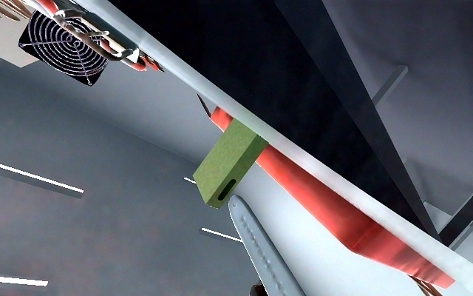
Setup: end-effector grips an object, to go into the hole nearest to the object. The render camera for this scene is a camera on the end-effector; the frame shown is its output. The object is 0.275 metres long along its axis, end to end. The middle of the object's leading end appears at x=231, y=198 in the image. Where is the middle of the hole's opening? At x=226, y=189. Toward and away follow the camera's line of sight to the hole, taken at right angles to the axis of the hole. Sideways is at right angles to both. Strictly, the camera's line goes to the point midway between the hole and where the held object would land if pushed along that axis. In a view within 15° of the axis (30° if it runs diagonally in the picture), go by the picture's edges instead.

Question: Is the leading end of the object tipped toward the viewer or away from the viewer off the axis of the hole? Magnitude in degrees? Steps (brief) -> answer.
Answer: If it were straight, the object would be seen about 44° from end-on
It's seen about 41° from end-on
Its tail end leans 44 - 41 = 3° toward the viewer, so its leading end points away from the viewer
Answer: Away, 3 degrees

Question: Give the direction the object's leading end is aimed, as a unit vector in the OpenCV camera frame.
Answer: [-0.34, -0.37, 0.86]

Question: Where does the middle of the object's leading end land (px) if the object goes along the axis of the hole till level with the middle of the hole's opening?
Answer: x=228, y=192
